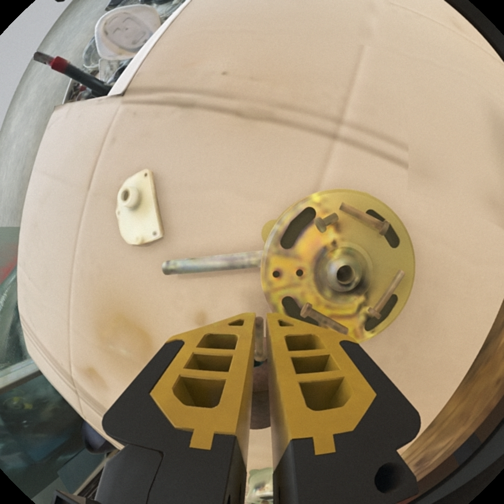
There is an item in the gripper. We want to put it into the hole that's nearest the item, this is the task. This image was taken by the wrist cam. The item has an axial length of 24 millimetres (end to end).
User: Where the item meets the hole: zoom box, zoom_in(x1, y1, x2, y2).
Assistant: zoom_in(210, 290, 310, 390)
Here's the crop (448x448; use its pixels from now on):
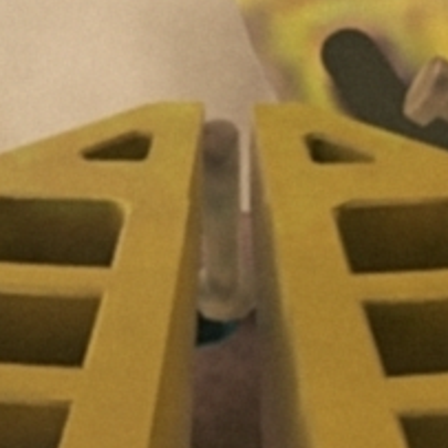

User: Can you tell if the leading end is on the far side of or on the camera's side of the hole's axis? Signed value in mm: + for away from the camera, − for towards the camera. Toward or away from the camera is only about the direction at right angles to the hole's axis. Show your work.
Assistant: Leading end at [225, 298], hole at [197, 317]
Gap along the axis ≈ 1.1 mm
Pushed straight in, it lands at [225, 304]
Its miss has a component of 12.3 px away from the camera
Scale that way ≈ 6.65 px/mm
Offset = 12.3 / 6.65 = 1.8 mm
=> +1.8

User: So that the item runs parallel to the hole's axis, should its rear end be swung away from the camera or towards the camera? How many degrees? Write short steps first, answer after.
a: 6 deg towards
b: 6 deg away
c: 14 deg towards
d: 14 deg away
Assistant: Leading end at [225, 298]
20 mm back along its center line: [219, 162]
If it were straight, that would be at [223, 148]
The difference has a component of 12.5 px towards the camera
At about 6.41 px/mm, that's 12.5 / 6.41 = 2.0 mm
Its rear end leans asin(2.0 / 20) = 6° that way, so its leading end points away from the camera
=> b
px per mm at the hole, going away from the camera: 6.7
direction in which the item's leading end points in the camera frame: [0.05, 0.91, 0.42]
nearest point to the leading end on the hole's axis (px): [197, 310]
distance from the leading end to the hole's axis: 3.4 mm
